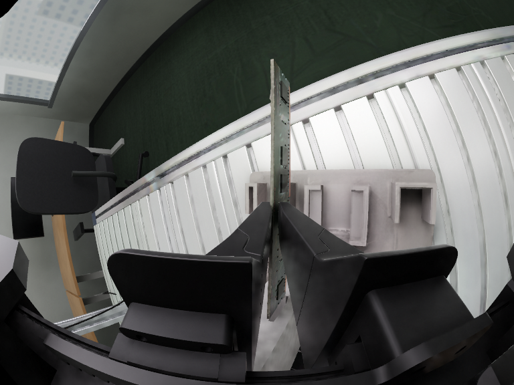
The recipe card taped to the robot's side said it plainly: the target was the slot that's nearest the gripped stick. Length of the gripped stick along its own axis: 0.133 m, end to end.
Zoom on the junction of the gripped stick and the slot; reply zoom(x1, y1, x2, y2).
zoom(150, 90, 390, 330)
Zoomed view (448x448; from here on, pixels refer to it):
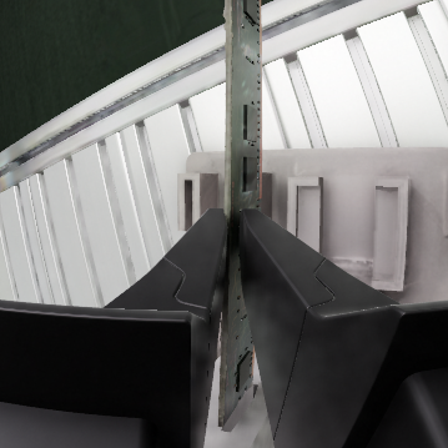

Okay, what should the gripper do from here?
Shift the gripped stick 1.5 mm right and 1.6 mm closer to the camera. Then slide it straight in.

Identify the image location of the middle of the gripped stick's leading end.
(237, 401)

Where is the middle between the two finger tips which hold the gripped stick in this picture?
(228, 227)

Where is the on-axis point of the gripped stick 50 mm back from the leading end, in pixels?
(244, 248)

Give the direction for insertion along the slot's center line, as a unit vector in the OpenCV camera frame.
[-0.01, 1.00, 0.02]

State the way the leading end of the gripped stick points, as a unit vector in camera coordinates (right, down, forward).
[-0.01, 1.00, 0.05]

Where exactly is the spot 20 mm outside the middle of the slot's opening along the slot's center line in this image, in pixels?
(244, 349)

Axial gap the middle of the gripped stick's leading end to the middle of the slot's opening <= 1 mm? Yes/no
yes

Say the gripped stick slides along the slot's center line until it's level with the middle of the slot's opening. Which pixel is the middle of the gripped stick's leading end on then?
(237, 403)
